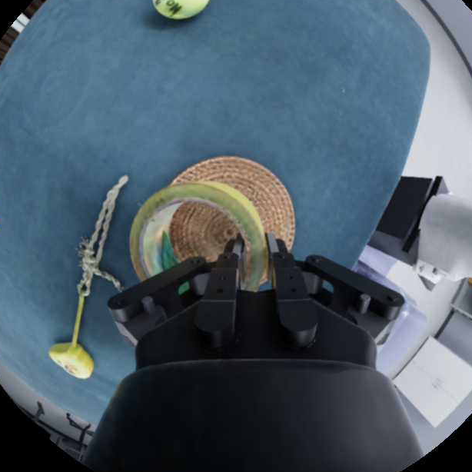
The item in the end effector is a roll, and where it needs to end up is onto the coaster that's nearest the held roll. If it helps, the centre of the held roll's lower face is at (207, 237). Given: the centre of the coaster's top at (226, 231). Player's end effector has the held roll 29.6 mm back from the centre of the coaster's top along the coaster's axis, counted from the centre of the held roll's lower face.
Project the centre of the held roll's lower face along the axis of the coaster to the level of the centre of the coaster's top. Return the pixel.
(207, 229)
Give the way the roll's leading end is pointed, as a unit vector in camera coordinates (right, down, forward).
[0.04, -0.17, 0.99]
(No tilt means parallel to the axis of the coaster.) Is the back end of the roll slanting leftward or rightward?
It slants leftward.
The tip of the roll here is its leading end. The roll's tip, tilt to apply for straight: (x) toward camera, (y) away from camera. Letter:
x
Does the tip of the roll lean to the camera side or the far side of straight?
It leans to the far side, by 2.3°.
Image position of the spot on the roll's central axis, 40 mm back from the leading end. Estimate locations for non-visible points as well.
(195, 253)
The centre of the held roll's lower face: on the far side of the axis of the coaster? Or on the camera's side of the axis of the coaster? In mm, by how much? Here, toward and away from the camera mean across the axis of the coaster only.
camera's side, 6 mm
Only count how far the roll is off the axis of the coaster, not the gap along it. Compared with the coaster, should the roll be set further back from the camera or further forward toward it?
Further back
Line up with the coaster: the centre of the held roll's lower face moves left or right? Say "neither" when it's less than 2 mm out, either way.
right
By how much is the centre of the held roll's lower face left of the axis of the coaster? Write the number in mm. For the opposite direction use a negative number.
19
